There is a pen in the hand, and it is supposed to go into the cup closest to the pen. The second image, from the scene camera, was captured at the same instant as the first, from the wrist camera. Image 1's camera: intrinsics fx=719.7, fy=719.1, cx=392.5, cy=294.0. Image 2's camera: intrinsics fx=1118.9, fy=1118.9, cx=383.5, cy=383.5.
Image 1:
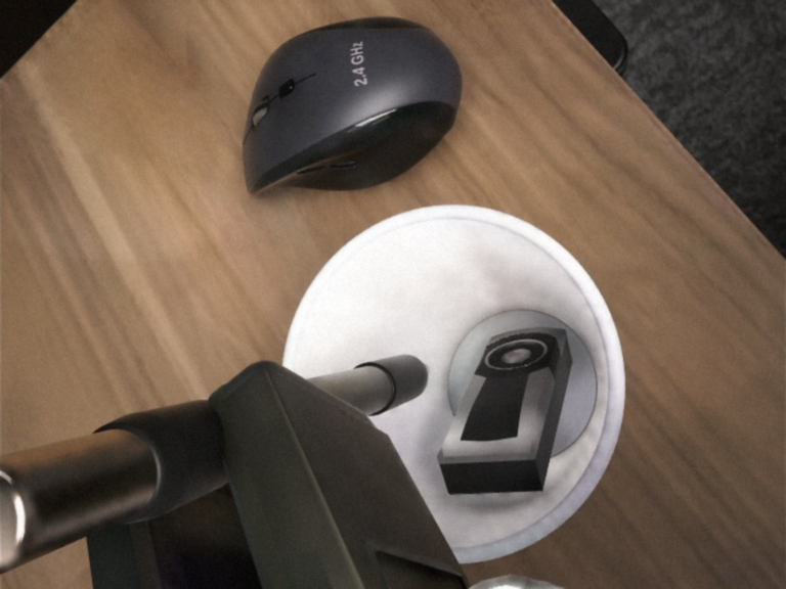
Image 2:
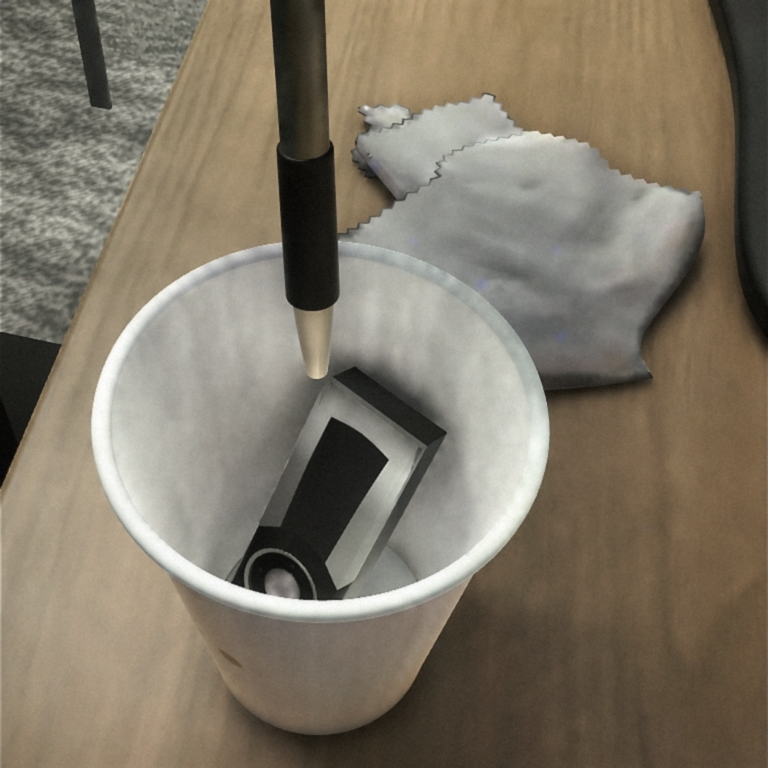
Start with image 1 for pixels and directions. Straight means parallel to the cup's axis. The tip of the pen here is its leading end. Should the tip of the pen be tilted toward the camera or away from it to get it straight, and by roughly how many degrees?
Toward the camera, 10°

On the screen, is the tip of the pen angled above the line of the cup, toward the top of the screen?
Yes

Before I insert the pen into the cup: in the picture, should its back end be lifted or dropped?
Lifted

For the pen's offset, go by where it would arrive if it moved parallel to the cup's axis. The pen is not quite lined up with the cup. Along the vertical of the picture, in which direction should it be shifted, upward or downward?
Downward
